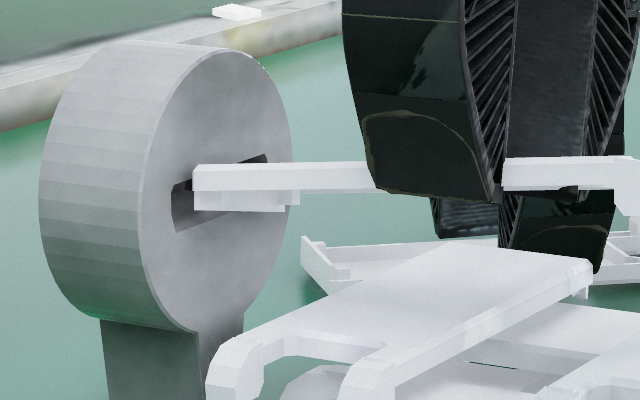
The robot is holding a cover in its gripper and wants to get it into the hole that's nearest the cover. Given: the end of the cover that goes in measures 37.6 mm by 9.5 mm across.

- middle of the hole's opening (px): (220, 192)
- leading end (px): (237, 189)
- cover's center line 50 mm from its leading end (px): (444, 185)
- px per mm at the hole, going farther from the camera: 2.4
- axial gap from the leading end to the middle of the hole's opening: 3 mm
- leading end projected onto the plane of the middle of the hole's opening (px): (226, 187)
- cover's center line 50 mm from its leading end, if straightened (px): (444, 214)

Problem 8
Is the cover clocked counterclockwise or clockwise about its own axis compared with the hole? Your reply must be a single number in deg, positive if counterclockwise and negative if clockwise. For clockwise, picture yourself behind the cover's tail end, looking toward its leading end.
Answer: -12

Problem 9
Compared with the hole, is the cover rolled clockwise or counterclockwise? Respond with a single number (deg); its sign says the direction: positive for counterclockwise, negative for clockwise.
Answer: -12

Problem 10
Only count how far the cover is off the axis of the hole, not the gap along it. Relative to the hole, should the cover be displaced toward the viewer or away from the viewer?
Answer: Toward the viewer

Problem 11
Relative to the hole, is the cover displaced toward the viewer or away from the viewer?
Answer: Away from the viewer

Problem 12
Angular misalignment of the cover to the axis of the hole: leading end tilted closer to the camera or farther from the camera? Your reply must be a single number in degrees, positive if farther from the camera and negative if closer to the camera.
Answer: 1
